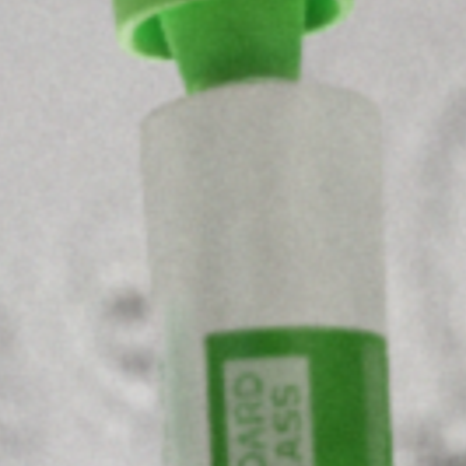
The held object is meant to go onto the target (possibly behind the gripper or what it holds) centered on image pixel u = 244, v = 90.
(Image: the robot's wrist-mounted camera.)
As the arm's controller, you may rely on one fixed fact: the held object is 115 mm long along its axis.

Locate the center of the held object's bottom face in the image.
(258,115)
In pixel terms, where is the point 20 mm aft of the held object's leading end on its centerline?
(271,371)
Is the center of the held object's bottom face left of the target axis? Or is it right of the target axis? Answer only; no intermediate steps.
Right
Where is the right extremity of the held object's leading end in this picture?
(380,105)
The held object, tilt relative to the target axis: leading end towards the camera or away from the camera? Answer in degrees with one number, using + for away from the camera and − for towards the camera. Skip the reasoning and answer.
2
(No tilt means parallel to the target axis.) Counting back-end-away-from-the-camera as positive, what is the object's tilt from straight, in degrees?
-2 degrees
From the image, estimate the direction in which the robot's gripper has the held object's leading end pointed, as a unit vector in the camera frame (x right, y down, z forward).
[-0.02, -0.99, 0.15]
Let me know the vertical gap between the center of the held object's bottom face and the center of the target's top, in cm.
0.28 cm
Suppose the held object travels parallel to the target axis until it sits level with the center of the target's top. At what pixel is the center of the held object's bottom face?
(253,80)
